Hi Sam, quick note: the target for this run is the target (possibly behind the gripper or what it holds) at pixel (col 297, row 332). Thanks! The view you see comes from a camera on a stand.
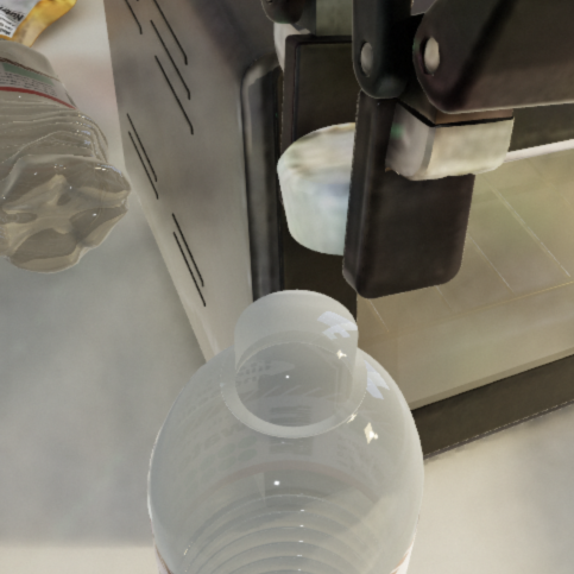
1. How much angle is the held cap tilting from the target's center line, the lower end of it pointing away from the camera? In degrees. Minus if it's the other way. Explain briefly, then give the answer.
If it were straight, the held cap would be seen about 50° from end-on
It's seen about 58° from end-on
Its top leans 58 - 50 = 8° away from the camera, so its lower end points towards the camera
Answer: -8
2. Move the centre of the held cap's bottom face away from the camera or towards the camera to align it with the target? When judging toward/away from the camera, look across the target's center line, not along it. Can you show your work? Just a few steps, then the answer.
Lower end at (358, 215), target at (297, 332)
Gap along the axis ≈ 20.5 mm
Pushed straight on, it lands at (350, 290)
Its miss has a component of 45.6 px away from the camera
Scale that way ≈ 3.56 px/mm
Offset = 45.6 / 3.56 = 12.8 mm
Answer: towards
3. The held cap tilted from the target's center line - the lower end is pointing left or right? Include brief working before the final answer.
Lower end at (358, 215)
10 mm back along its center line: (352, 170)
If it were straight, that would be at (362, 174)
The difference has a component of 10.6 px left
At about 5.38 px/mm, that's 10.6 / 5.38 = 2.0 mm
Its top leans asin(2.0 / 10) = 12° that way, so its lower end points right
Answer: right
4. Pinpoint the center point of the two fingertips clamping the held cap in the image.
(367, 242)
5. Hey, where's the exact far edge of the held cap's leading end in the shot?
(361, 180)
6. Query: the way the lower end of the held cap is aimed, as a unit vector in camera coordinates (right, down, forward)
[0.05, 0.82, 0.57]
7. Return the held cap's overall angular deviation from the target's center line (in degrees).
14 deg
